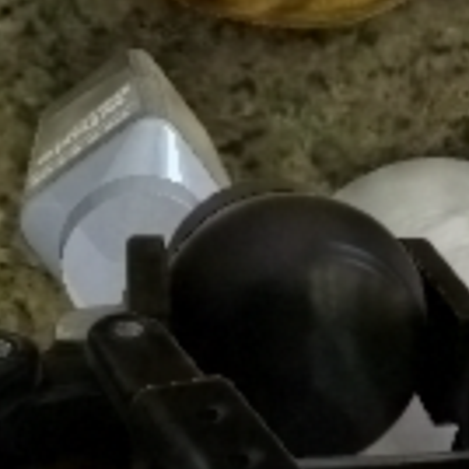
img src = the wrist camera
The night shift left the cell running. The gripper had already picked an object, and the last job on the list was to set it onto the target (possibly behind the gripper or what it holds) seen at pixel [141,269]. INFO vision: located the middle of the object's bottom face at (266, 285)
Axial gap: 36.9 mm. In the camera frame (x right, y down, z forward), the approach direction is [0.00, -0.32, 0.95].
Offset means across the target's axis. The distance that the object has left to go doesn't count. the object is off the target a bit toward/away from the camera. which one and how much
toward, 5.3 mm
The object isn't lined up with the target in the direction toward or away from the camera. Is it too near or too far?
Too near
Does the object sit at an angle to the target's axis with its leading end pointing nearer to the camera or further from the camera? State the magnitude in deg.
Further, 6°
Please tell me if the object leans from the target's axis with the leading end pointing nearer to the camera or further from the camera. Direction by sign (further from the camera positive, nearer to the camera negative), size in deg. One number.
6
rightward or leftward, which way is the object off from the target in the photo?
rightward
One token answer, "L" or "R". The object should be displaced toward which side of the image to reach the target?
L
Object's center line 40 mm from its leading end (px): (305, 363)
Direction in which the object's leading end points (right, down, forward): [0.03, -0.22, 0.97]
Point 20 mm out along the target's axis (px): (146, 305)
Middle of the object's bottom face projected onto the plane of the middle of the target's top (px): (239, 222)
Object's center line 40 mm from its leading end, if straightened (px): (309, 384)
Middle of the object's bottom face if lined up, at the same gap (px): (151, 340)
